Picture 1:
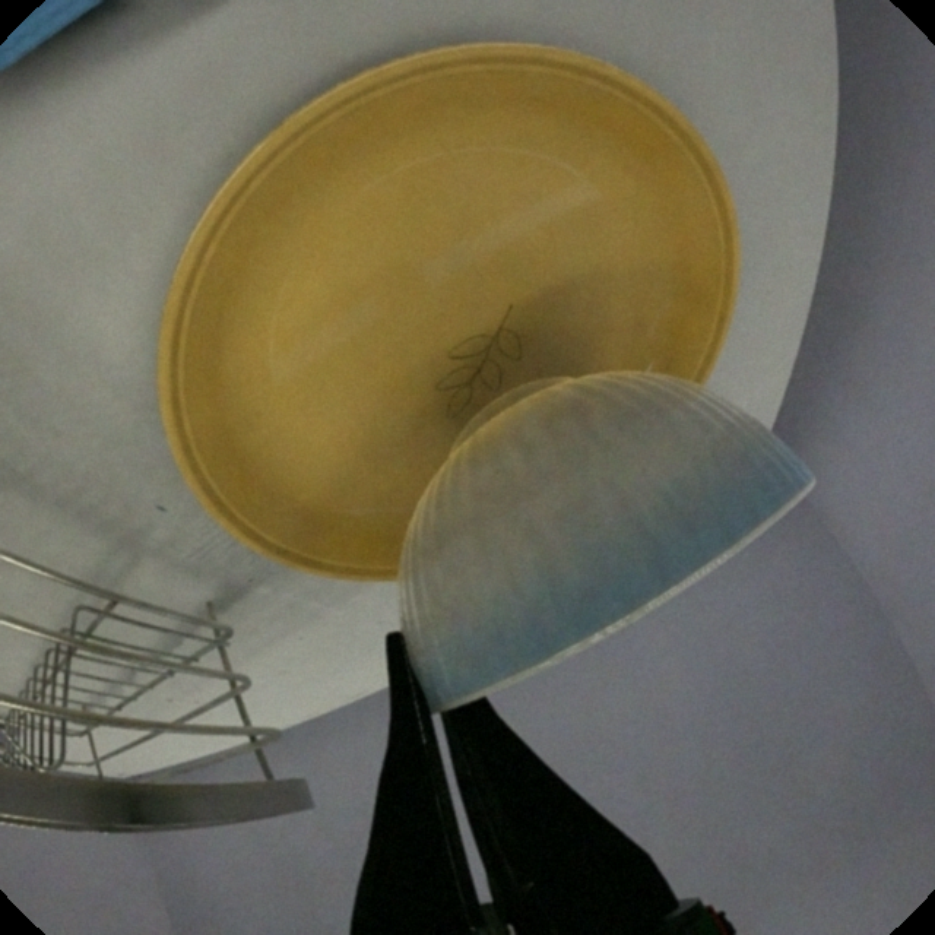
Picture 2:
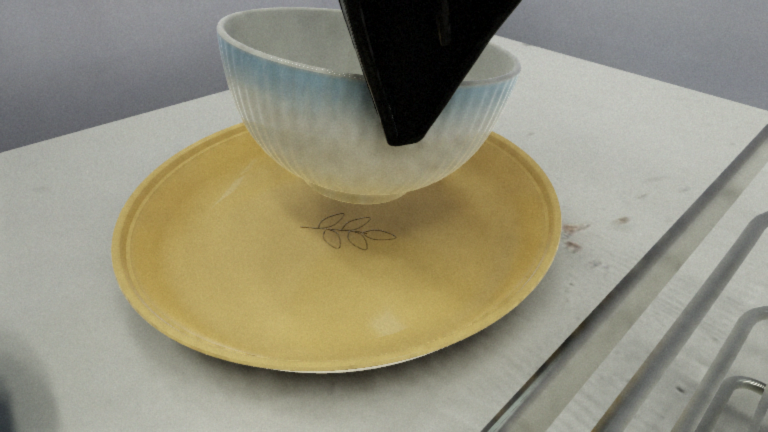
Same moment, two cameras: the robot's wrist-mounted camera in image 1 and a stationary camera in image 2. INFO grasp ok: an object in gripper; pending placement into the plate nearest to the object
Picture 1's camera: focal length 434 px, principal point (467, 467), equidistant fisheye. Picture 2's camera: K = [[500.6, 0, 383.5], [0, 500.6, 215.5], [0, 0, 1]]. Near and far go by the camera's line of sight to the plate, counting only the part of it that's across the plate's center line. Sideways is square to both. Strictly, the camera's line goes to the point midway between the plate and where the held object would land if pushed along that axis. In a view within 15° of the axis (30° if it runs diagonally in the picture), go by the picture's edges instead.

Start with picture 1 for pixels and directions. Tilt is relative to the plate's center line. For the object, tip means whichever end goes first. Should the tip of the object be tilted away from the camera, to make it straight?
Yes

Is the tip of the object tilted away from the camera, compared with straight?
No

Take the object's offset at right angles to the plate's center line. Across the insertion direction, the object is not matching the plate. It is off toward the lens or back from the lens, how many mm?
Back from the lens, 7.7 mm.
